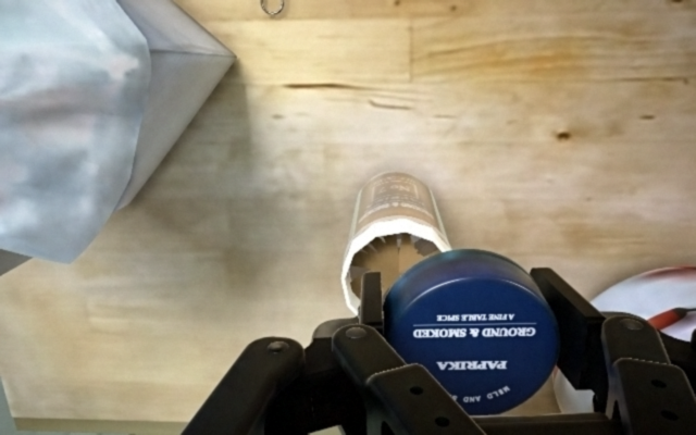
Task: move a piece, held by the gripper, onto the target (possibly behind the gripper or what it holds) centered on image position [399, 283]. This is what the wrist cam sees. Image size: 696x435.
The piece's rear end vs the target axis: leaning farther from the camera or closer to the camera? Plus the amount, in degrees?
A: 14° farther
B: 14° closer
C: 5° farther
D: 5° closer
C

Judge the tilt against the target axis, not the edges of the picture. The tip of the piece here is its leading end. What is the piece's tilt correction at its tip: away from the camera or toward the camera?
The tip needs 5° away from the camera.

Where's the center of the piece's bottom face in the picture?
(461, 322)

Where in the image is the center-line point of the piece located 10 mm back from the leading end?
(468, 341)

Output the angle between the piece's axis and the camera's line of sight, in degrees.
36

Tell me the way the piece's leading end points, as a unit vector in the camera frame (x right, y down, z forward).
[0.02, -0.37, 0.93]

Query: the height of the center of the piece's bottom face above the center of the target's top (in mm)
34.9

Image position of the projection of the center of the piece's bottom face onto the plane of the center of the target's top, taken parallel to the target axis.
(447, 276)

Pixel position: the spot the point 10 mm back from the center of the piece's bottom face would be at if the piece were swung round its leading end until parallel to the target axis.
(466, 338)
